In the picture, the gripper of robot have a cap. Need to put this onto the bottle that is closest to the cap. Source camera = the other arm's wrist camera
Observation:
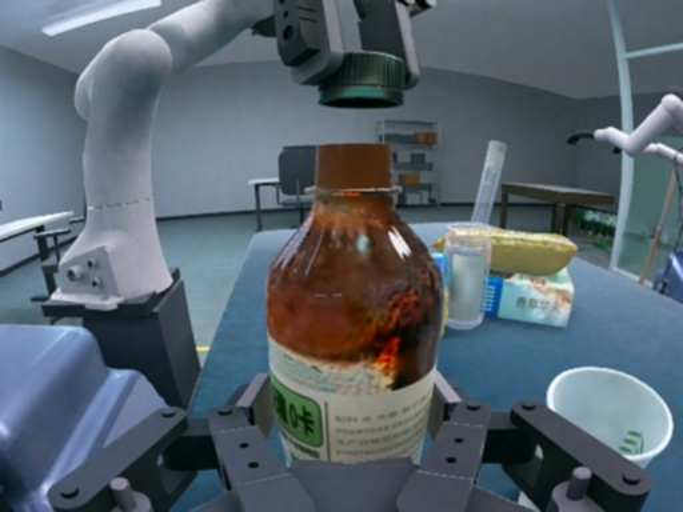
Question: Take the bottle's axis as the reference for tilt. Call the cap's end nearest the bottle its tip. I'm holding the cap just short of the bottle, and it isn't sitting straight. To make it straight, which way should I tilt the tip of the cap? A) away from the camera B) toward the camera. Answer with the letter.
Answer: B
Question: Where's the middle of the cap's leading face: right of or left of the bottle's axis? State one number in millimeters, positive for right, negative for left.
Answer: 2.4
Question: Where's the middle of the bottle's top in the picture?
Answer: (354, 145)
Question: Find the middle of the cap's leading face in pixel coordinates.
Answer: (360, 103)
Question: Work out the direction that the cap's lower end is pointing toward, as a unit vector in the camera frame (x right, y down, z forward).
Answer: [0.00, 0.95, 0.30]
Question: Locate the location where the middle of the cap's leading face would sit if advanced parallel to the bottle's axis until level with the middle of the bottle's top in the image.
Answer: (361, 146)
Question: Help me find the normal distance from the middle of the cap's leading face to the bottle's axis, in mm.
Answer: 8.9 mm
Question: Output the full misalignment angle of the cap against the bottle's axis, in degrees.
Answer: 2.2°
